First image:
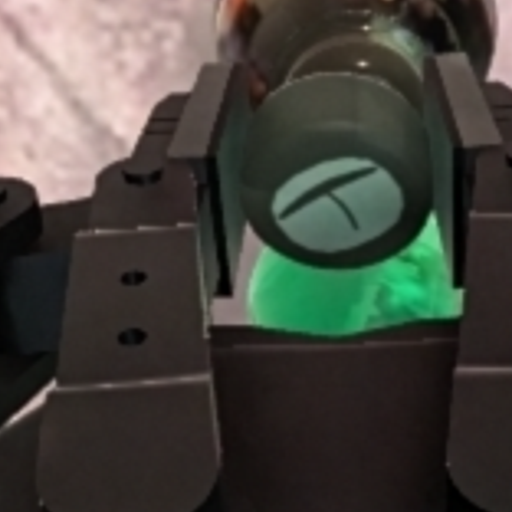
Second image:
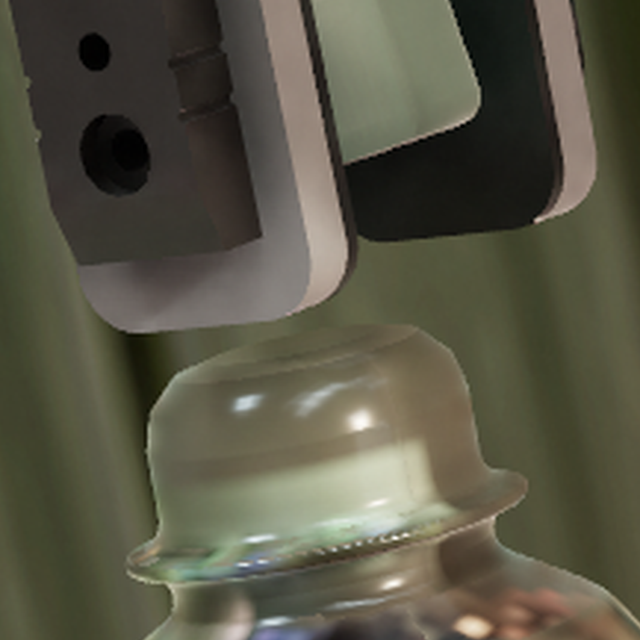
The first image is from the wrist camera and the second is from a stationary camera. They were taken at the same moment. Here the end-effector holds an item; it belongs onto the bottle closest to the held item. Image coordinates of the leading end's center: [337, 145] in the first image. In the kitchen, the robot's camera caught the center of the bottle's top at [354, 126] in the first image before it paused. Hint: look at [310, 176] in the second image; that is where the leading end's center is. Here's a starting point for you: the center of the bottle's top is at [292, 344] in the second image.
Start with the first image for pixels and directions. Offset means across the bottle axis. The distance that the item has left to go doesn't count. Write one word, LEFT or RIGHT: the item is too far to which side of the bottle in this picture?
LEFT

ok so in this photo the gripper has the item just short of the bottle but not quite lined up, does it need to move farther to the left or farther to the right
farther to the right

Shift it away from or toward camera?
Away

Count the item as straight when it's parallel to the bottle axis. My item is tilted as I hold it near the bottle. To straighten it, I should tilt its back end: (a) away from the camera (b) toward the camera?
b

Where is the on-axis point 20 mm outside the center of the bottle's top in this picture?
[357, 183]

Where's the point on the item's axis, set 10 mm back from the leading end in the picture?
[338, 184]

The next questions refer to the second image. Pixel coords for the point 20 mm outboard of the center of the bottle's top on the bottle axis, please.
[241, 98]

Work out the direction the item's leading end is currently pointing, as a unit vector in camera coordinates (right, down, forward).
[0.33, 0.94, -0.02]

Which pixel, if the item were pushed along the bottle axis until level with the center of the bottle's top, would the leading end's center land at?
[343, 333]

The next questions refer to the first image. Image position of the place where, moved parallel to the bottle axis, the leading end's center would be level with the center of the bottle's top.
[336, 111]
